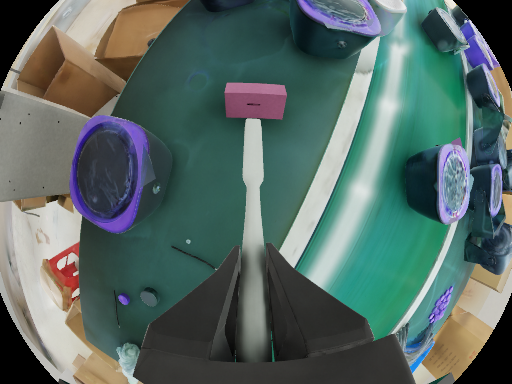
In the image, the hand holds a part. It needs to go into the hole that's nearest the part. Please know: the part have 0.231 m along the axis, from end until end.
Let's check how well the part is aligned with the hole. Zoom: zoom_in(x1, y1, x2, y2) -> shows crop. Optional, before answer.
zoom_in(210, 70, 310, 170)
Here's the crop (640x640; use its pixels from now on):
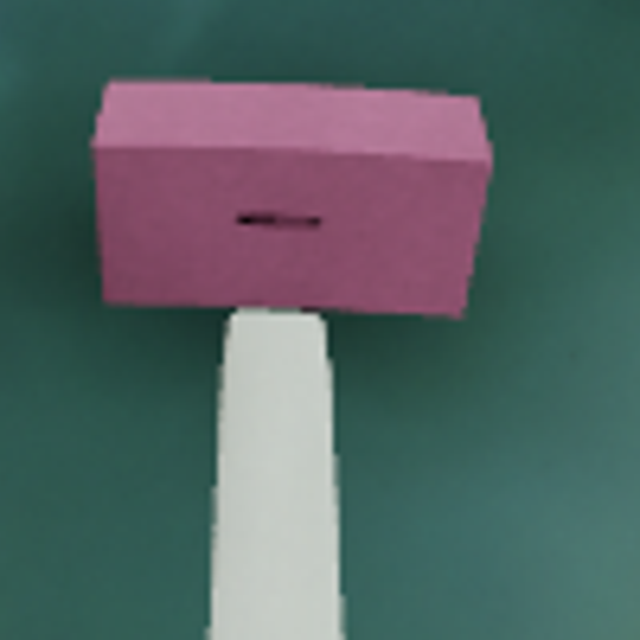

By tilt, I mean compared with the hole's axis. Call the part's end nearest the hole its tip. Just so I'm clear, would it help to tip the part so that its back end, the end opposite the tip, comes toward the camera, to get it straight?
No
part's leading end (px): (276, 313)
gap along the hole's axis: 33.2 mm
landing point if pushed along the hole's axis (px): (277, 214)
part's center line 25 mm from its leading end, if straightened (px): (275, 404)
